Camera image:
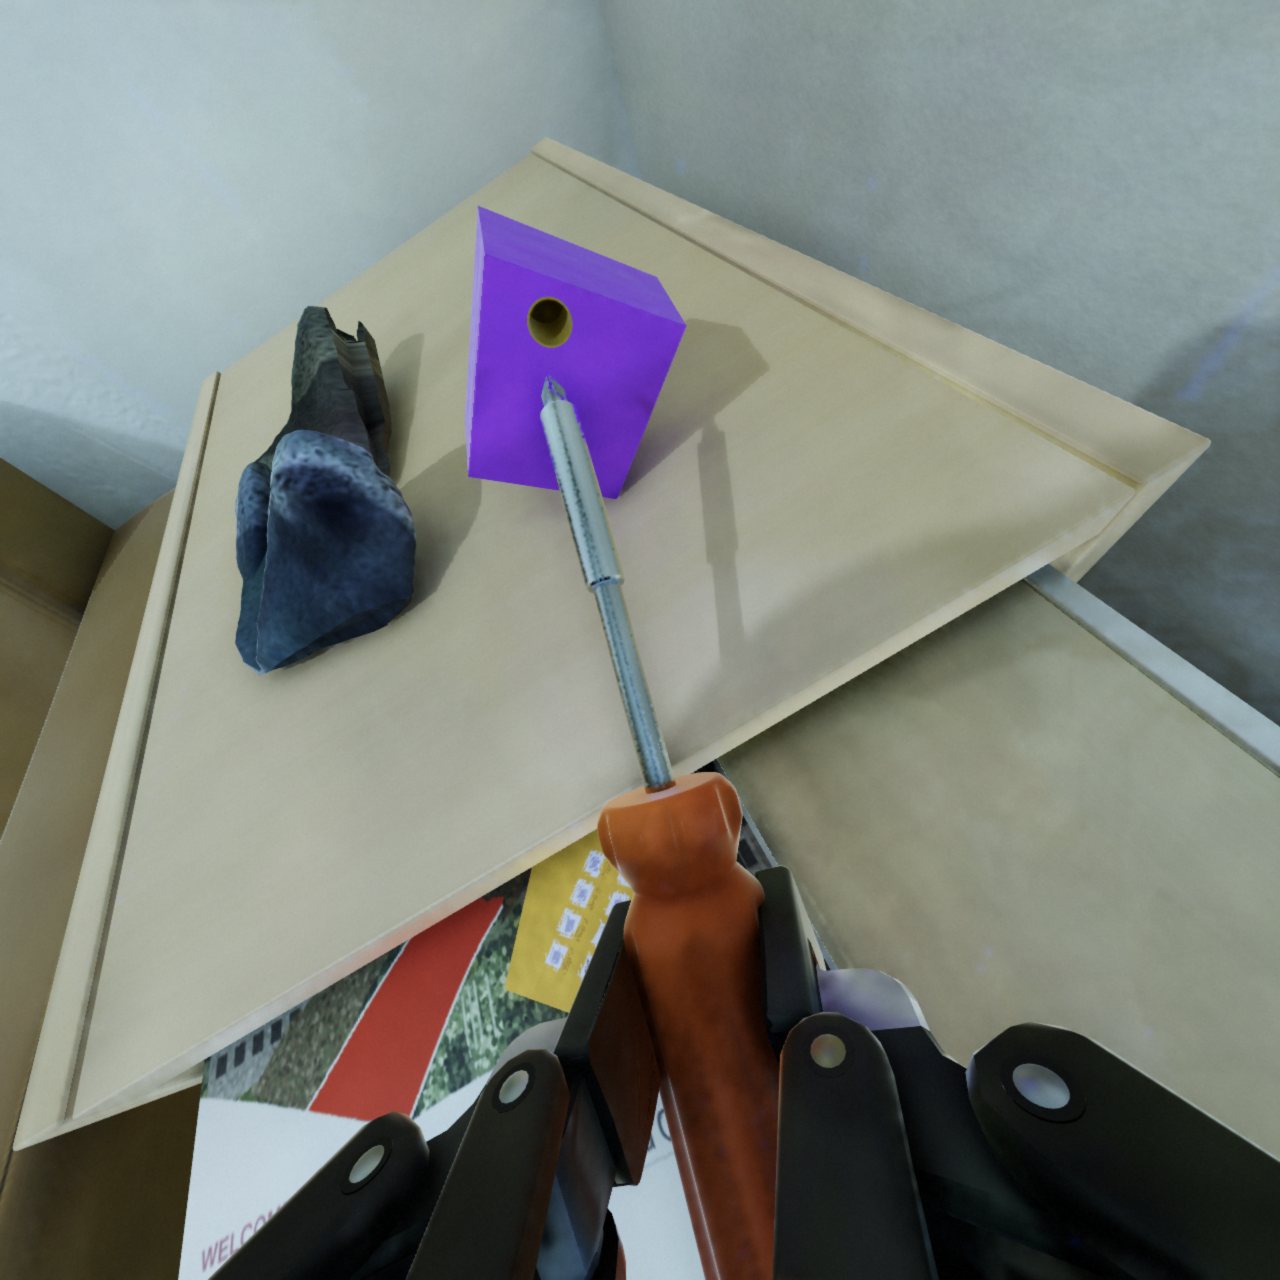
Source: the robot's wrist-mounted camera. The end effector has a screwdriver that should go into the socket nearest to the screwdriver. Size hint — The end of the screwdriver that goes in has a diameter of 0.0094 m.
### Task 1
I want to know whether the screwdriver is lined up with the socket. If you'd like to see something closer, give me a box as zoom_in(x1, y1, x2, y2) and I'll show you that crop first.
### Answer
zoom_in(460, 260, 700, 500)
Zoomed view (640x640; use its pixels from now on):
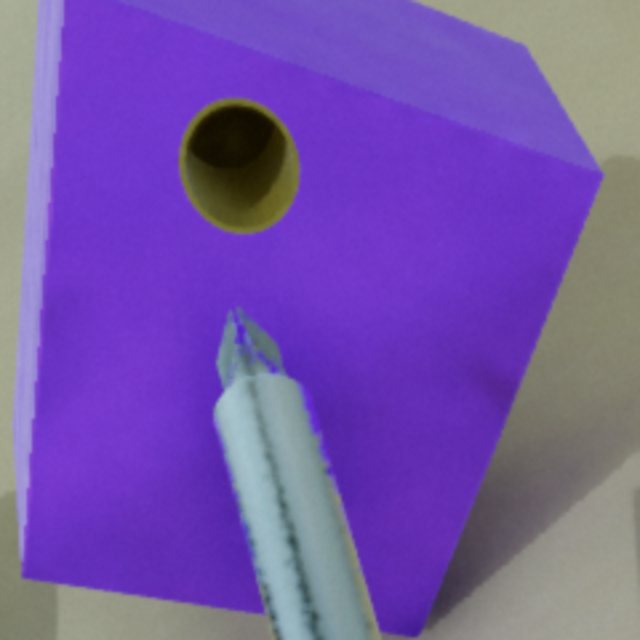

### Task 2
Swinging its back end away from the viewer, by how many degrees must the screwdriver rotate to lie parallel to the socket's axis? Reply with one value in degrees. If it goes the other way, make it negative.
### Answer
-19.1

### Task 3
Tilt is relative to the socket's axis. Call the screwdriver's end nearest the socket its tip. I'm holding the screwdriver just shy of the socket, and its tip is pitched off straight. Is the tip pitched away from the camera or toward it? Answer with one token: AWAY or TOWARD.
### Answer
TOWARD

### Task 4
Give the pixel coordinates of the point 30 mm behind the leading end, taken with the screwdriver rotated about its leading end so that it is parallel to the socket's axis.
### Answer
(281, 503)

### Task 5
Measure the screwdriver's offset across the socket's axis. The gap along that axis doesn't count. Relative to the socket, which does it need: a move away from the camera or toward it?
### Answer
toward

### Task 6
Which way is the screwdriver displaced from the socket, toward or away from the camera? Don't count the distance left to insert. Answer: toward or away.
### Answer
away

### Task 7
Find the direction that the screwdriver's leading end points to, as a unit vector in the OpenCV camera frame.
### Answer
[-0.27, -0.94, 0.19]

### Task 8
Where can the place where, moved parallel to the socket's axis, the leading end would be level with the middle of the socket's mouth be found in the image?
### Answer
(211, 215)

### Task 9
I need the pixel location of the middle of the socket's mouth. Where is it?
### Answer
(240, 168)

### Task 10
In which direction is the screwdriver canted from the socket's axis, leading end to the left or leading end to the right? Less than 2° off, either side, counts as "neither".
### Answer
neither

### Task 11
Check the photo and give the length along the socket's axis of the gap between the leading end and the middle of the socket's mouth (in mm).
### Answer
18 mm

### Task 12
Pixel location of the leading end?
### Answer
(234, 309)

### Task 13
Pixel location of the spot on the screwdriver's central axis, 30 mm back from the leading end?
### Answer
(310, 585)
